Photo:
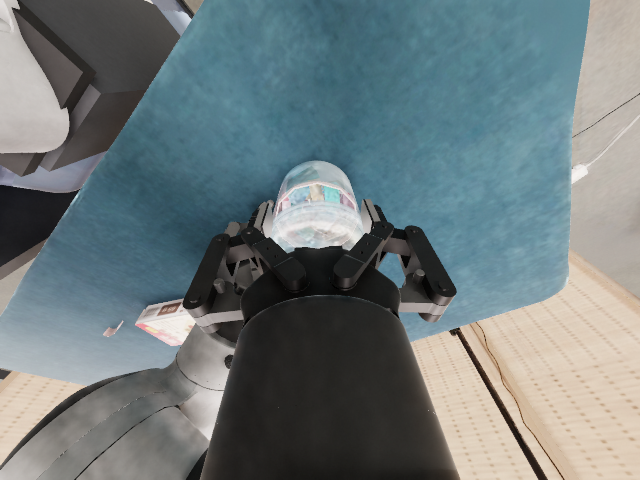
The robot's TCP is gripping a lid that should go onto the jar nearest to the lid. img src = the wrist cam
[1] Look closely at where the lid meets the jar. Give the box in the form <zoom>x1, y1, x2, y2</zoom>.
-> <zoom>220, 130, 390, 300</zoom>
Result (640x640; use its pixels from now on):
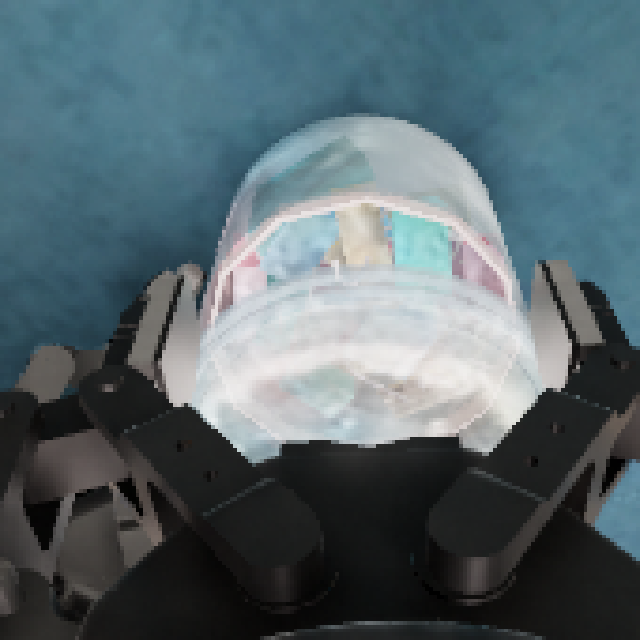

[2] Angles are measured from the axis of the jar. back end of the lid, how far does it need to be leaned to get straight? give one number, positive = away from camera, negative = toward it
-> -12°

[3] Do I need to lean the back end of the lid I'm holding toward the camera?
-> Yes.
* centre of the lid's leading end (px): [368, 406]
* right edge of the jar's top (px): [519, 344]
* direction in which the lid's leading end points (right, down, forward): [-0.05, -0.77, 0.63]
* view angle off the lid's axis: 50 deg
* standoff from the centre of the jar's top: 23.6 mm
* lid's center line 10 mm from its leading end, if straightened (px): [368, 429]
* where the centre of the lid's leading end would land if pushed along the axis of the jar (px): [367, 357]
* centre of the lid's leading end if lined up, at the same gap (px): [364, 395]
